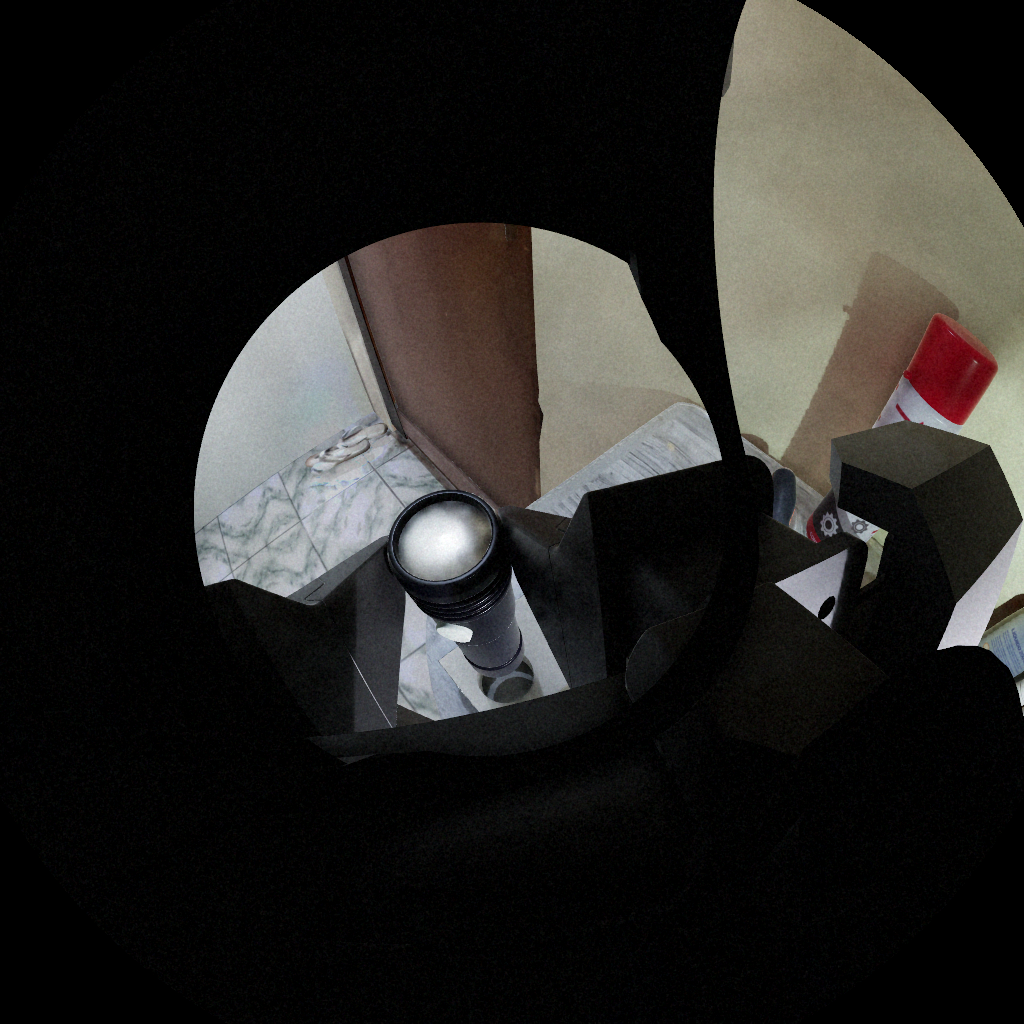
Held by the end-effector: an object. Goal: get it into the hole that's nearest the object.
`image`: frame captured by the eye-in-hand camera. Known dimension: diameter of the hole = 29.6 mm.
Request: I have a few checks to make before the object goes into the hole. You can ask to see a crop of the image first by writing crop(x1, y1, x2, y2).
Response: crop(370, 570, 570, 770)
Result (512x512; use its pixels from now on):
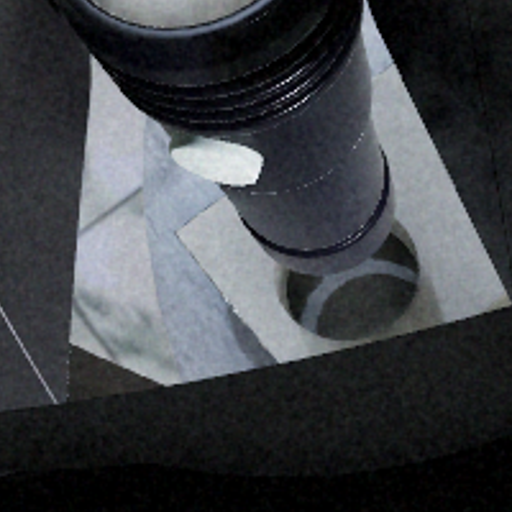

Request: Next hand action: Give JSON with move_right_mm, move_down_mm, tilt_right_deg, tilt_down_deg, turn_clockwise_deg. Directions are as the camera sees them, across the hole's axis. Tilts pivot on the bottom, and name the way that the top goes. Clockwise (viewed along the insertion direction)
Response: {"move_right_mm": 2.5, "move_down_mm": 8.1, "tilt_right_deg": 1, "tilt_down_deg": 0, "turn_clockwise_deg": 0}
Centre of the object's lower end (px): [322, 205]
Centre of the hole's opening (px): [345, 270]
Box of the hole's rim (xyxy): [273, 201, 419, 341]
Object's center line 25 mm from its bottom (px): [302, 164]
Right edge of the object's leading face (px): [396, 203]
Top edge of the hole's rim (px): [346, 201]

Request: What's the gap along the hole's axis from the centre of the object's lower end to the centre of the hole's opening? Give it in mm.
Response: Hard to tell from nearly end-on: probably 12 to 35 mm. A look from the side would settle it.
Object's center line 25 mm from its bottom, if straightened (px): [304, 164]
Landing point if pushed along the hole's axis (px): [333, 232]
